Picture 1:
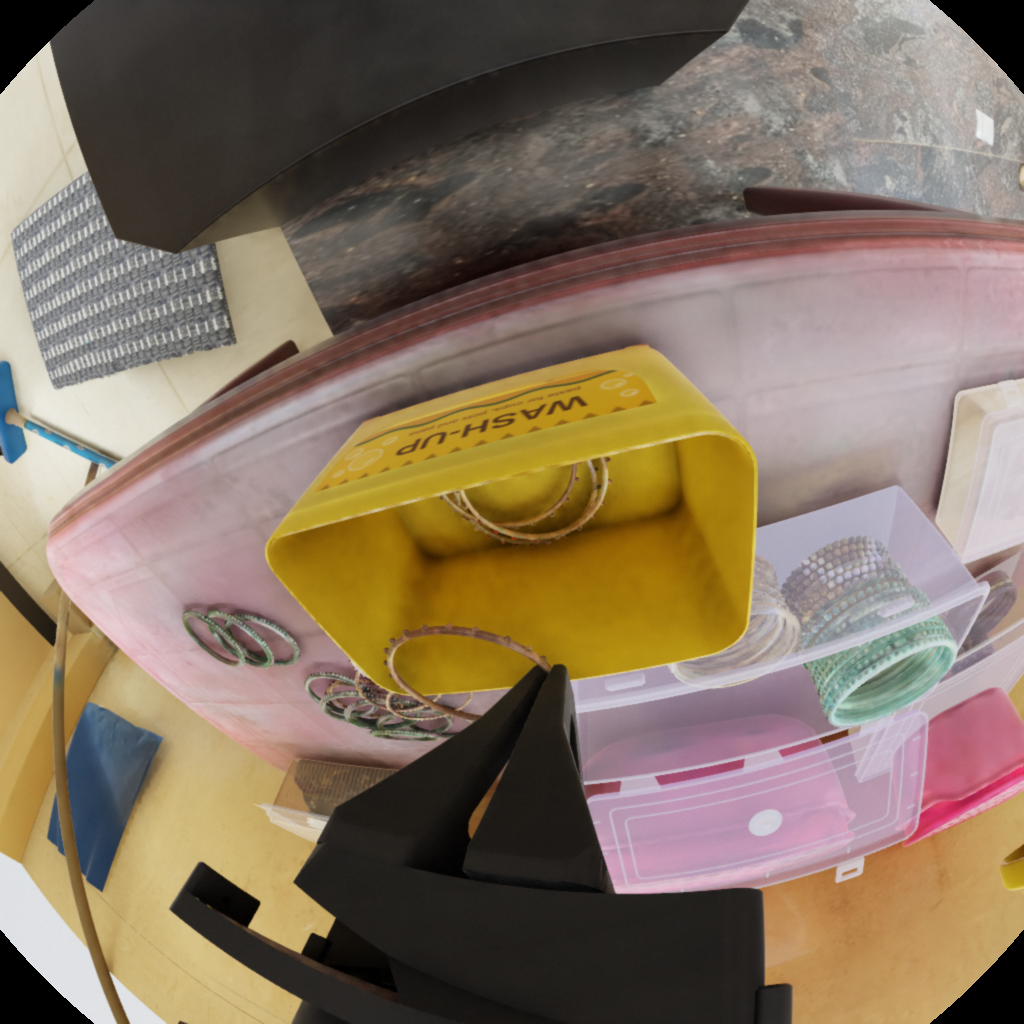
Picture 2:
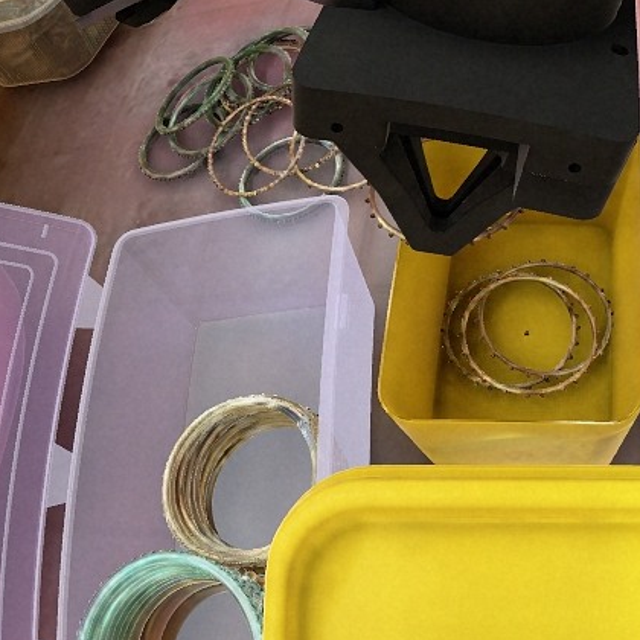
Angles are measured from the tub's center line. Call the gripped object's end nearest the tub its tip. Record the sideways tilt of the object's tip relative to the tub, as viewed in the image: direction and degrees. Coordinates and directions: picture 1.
Right, 6°
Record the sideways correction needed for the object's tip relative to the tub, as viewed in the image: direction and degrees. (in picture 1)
Left, 6°
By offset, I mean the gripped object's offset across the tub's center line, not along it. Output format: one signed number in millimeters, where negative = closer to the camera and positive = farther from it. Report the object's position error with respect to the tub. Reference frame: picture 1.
33
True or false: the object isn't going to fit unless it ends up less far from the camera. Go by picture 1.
True
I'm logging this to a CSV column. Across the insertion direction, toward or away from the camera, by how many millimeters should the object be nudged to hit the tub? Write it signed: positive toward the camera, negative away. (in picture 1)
33
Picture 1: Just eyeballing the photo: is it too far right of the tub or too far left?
It's too far left.
